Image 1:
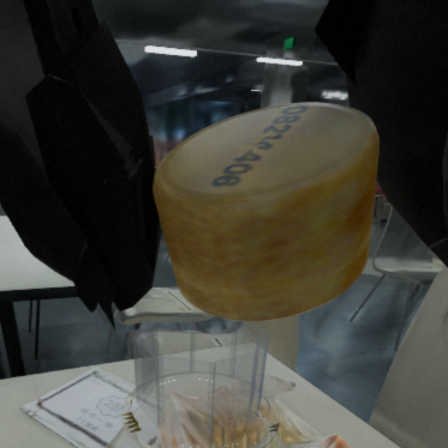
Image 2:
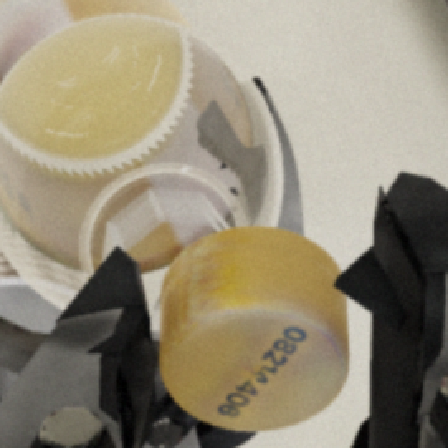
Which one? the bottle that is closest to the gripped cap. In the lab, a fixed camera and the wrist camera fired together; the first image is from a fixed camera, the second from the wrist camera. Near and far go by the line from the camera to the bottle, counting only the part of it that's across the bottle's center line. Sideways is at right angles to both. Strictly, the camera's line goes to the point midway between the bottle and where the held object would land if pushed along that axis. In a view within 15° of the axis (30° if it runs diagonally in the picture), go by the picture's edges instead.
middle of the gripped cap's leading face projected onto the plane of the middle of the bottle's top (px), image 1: (257, 333)
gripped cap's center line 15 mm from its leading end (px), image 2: (254, 363)
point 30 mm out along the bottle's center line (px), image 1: (210, 131)
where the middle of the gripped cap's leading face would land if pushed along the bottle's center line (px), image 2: (236, 264)

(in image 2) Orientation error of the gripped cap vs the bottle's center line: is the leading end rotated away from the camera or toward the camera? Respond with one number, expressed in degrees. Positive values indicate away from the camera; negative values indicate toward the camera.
-15

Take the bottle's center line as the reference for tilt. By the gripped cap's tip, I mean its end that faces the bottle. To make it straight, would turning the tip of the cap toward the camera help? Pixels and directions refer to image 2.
No
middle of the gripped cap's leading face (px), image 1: (266, 260)
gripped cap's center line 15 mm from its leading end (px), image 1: (257, 163)
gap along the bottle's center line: 13 mm
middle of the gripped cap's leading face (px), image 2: (253, 293)
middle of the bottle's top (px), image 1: (201, 334)
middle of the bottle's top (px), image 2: (180, 280)

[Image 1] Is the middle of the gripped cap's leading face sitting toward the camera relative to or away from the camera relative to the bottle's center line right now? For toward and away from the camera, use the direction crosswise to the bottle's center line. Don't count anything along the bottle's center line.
away

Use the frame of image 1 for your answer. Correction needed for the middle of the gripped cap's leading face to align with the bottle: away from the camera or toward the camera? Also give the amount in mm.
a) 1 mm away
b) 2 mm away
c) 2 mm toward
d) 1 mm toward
c
